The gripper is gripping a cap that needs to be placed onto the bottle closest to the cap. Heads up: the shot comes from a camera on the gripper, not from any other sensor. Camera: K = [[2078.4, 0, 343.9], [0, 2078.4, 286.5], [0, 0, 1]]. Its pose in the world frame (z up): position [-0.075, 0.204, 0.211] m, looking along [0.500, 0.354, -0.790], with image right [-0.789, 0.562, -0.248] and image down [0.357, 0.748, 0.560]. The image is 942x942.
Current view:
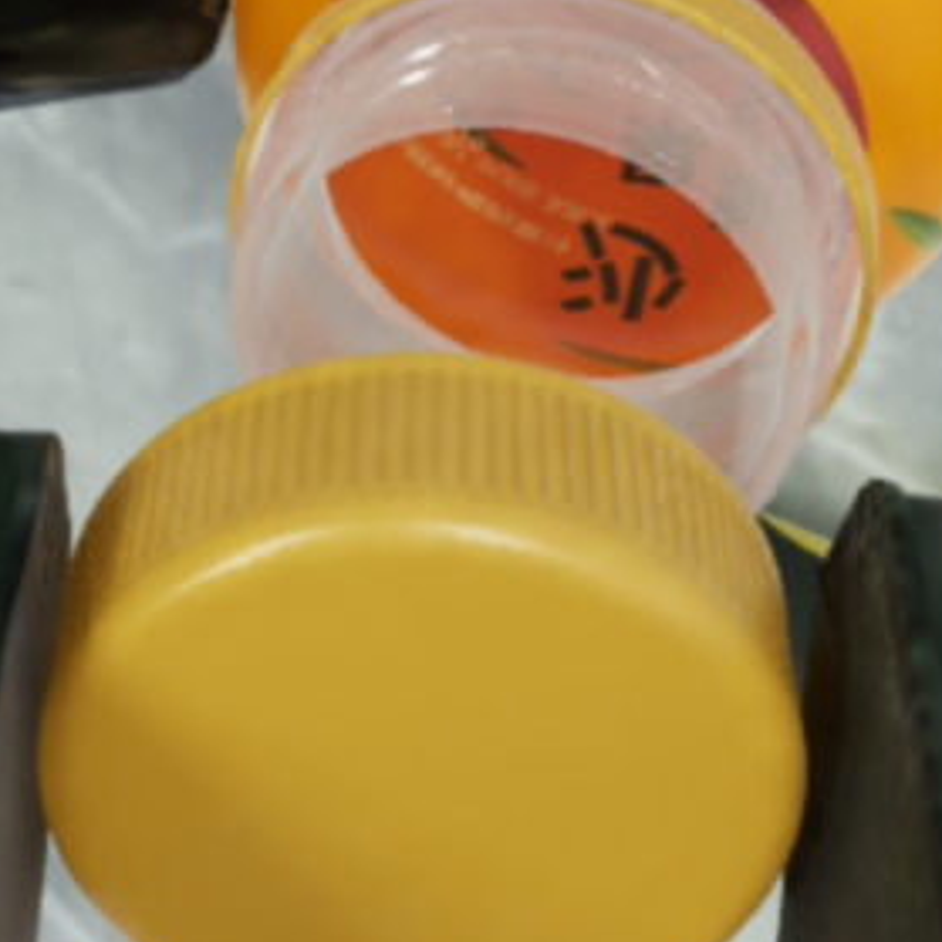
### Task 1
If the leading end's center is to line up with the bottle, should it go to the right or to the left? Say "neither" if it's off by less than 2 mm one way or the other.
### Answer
neither
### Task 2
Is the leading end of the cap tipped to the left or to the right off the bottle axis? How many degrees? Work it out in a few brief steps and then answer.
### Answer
Leading end at (421,641)
10 mm back along its center line: (419,774)
If it were straight, that would be at (380,773)
The difference has a component of 37.6 px to the right
At about 19.16 px/mm, that's 37.6 / 19.16 = 2.0 mm
Its back end leans asin(2.0 / 10) = 12° that way, so its leading end points to the left
Answer: Left, 12 degrees
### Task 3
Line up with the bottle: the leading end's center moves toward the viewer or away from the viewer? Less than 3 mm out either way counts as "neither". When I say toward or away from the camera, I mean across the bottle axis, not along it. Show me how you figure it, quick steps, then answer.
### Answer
Leading end at (421,641), bottle at (510,363)
Gap along the axis ≈ 12.8 mm
Pushed straight on, it lands at (467,496)
Its miss has a component of 139.3 px away from the viewer
Scale that way ≈ 12.84 px/mm
Offset = 139.3 / 12.84 = 10.8 mm
Answer: Toward
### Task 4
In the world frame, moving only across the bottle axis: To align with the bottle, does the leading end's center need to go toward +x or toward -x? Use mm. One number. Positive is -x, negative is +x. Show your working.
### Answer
Move to the right ≈ 0.1 mm, along [-0.69, 0.73, 0.00]
Move away from the viewer ≈ -10.8 mm, along [0.73, 0.69, 0.00]
x: 0.1 × -0.69 + -10.8 × 0.73 = -8.0 mm
Answer: 8.0
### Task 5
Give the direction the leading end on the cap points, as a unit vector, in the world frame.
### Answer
[0.18, -0.10, -0.98]
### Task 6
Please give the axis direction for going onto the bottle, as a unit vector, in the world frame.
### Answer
[0.00, 0.00, -1.00]
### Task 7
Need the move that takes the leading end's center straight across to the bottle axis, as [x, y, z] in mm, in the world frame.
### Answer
[-7.9, -7.4, 0.0]
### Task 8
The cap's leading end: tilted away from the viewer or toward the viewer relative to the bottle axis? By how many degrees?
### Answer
Away, 4 degrees
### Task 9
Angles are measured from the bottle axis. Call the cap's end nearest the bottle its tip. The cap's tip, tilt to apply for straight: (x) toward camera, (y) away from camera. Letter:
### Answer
x
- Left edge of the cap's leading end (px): (67,575)
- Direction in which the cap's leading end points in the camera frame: [0.04, -0.56, 0.83]
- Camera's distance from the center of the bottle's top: 12.1 cm
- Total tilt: 12 degrees
